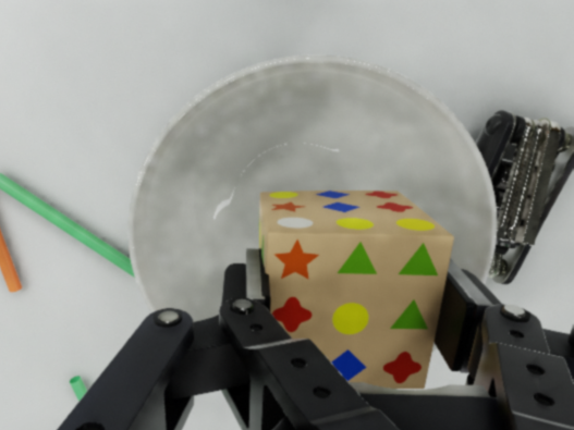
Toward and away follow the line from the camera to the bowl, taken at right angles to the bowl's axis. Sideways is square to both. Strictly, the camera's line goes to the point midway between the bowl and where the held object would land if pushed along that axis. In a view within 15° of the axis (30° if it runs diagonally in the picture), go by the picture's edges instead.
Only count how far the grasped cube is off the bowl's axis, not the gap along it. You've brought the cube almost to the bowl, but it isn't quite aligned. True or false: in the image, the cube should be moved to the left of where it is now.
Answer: True
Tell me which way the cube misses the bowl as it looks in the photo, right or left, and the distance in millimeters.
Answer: Right, 6.2 millimeters
